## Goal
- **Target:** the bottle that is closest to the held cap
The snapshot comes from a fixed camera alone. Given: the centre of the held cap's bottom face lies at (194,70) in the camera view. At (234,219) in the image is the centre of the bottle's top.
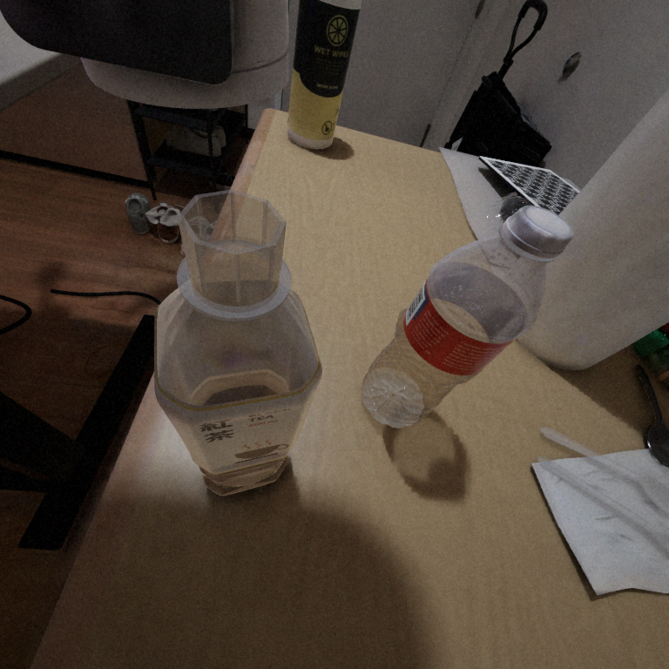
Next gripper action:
Tilt the held cap's upper end 6 degrees to the right, pivoting on its lower end. Move the held cap 5.4 mm to the right and 1.9 mm further from the camera. Then slide it straight on.
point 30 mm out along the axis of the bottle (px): (227,70)
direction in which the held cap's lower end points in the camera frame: [-0.11, 0.56, 0.82]
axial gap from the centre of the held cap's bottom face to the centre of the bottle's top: 29.8 mm
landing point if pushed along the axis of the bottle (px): (211,223)
